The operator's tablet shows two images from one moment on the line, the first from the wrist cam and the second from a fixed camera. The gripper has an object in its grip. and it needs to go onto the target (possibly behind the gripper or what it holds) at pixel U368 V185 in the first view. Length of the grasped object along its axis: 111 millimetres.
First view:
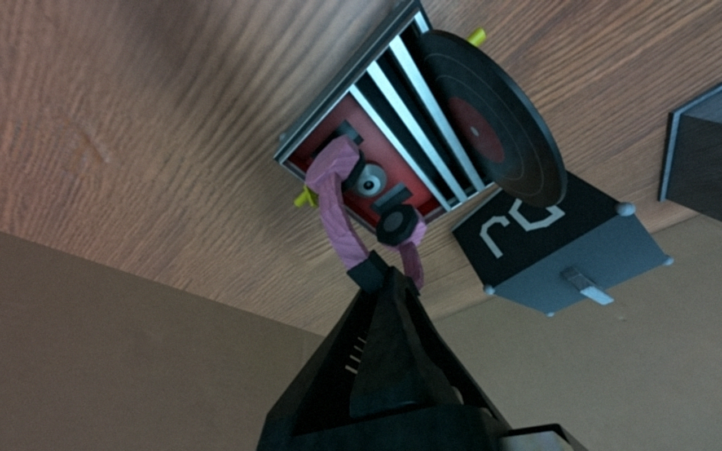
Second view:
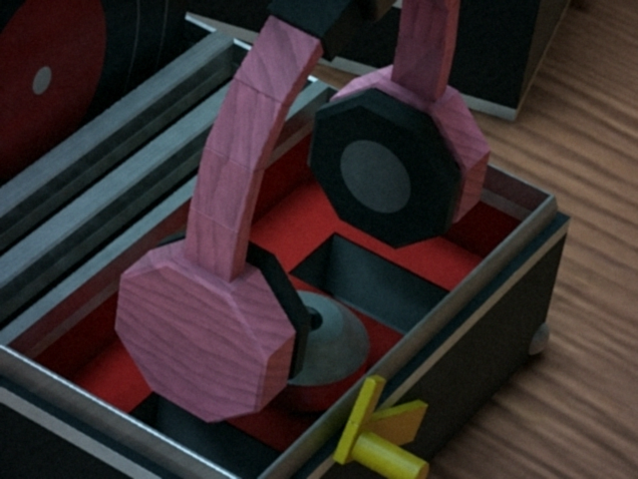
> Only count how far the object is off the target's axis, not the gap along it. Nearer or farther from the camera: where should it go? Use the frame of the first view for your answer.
farther
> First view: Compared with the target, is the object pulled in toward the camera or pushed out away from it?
Pulled in
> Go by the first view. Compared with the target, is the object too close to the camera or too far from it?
Too close
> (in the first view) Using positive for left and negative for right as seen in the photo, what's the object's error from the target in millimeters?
+0.6 mm
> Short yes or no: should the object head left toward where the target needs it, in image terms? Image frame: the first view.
No
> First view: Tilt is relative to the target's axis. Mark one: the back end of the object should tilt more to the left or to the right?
right
